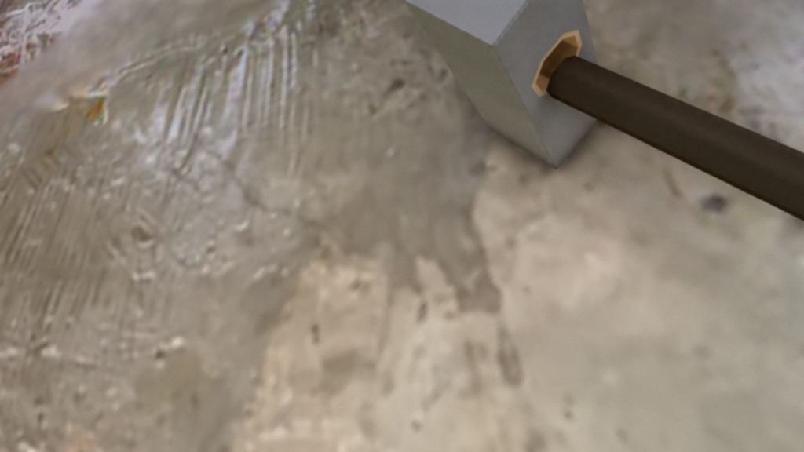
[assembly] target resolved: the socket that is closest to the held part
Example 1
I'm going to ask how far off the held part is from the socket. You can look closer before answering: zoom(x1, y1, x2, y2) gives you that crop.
zoom(520, 10, 700, 190)
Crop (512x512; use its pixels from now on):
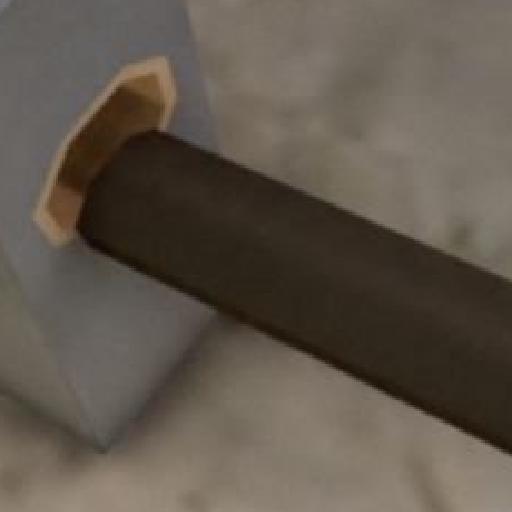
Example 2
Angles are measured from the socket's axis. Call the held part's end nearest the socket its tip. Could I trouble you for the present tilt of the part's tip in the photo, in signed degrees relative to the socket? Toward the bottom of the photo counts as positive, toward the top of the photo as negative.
+2°
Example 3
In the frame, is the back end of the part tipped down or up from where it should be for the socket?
up
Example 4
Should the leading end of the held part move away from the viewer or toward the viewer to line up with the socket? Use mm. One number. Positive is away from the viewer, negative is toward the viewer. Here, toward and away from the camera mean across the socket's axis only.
-4.6
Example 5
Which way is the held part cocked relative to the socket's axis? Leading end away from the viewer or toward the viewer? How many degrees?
Away, 3°
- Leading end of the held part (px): [119, 190]
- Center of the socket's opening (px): [106, 157]
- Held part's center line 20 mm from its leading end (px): [324, 285]
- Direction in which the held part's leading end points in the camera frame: [-0.65, -0.51, 0.55]
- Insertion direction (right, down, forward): [-0.68, -0.54, 0.50]
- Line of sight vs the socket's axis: 64°
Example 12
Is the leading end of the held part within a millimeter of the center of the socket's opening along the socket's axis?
Yes
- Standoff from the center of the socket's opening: 0.4 mm
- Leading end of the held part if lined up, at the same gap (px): [110, 159]
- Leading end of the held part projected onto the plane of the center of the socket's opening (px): [115, 188]
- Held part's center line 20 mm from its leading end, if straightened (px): [324, 295]
